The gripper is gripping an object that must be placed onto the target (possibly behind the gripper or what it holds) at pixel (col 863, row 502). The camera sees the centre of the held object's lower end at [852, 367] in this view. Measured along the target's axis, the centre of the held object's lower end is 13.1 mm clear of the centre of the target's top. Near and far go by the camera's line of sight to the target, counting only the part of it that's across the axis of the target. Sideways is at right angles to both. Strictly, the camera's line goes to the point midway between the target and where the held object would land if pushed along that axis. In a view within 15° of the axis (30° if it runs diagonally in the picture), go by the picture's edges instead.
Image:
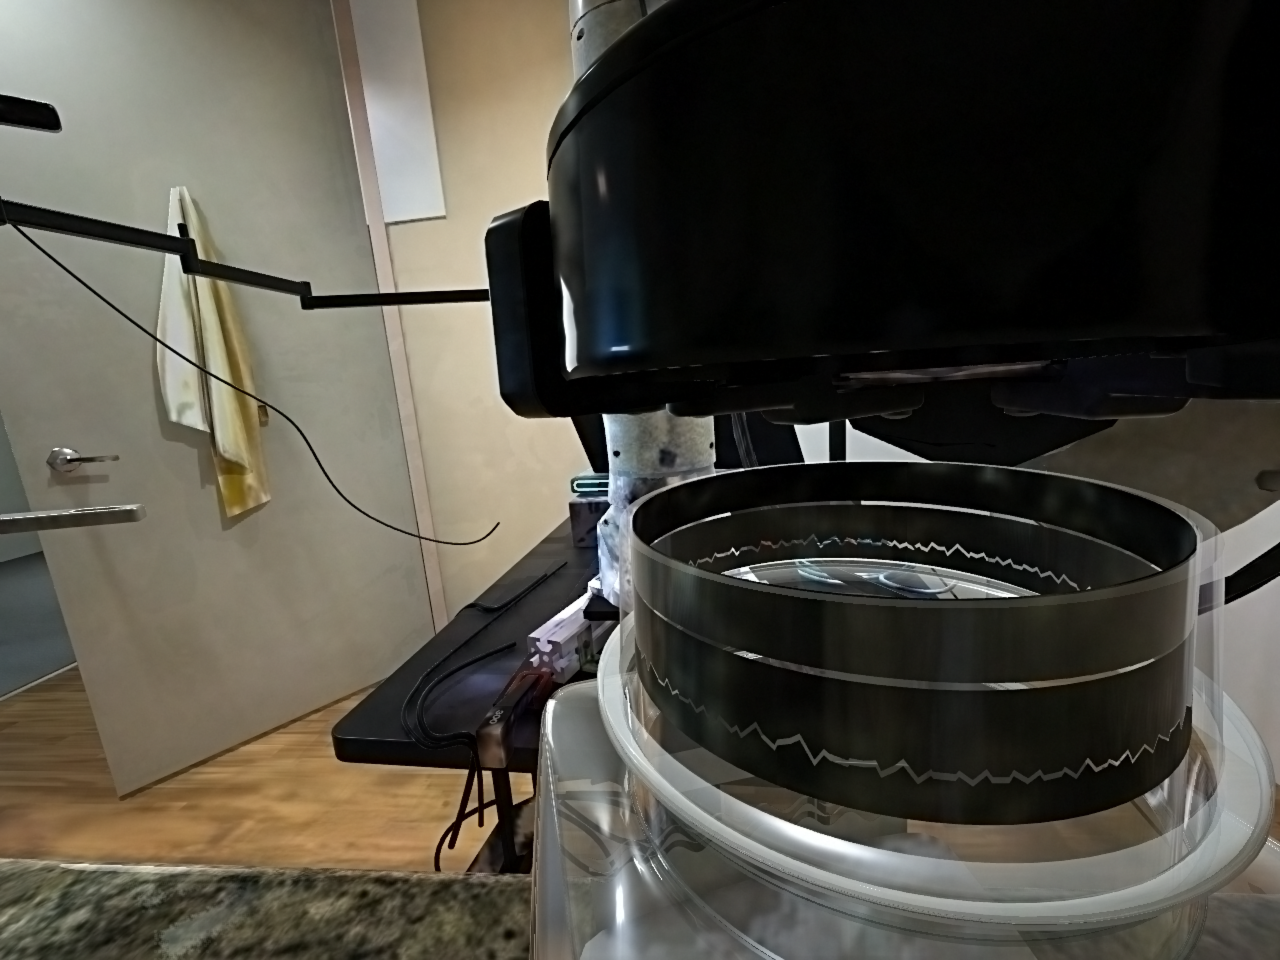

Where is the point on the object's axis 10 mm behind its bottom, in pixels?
[853, 257]
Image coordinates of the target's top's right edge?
[1189, 506]
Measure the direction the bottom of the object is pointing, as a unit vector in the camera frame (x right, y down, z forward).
[0.05, 0.99, 0.16]
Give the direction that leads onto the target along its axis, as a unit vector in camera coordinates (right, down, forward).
[0.08, 0.98, 0.19]
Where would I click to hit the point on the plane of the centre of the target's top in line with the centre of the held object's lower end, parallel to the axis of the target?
[852, 502]
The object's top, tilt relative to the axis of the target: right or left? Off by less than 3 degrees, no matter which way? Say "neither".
neither
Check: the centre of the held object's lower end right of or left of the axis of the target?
Left
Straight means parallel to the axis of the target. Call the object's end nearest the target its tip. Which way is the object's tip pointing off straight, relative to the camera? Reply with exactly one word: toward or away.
toward
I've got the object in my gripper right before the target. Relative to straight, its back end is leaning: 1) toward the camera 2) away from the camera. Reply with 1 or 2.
2
